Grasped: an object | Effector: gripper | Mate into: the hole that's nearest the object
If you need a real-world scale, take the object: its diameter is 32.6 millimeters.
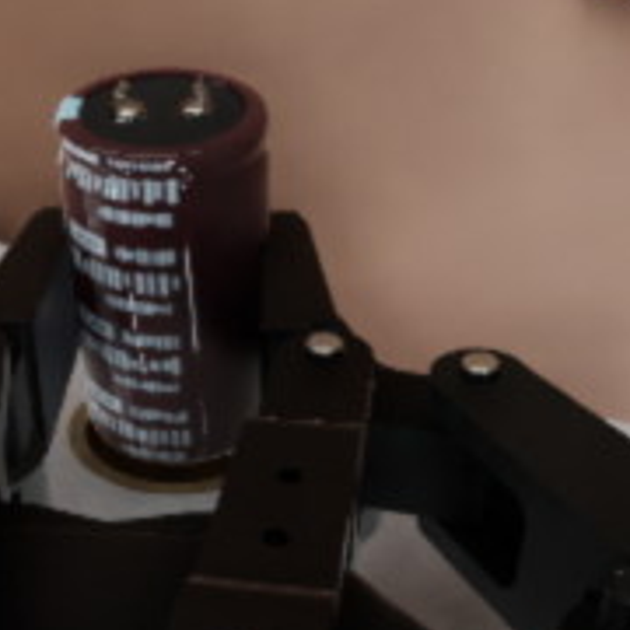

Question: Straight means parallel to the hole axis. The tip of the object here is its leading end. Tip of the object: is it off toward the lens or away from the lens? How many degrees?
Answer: Away from the lens, 8°
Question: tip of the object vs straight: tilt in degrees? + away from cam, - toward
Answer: +8°
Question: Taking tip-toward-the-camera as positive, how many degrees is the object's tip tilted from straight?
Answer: -8 degrees
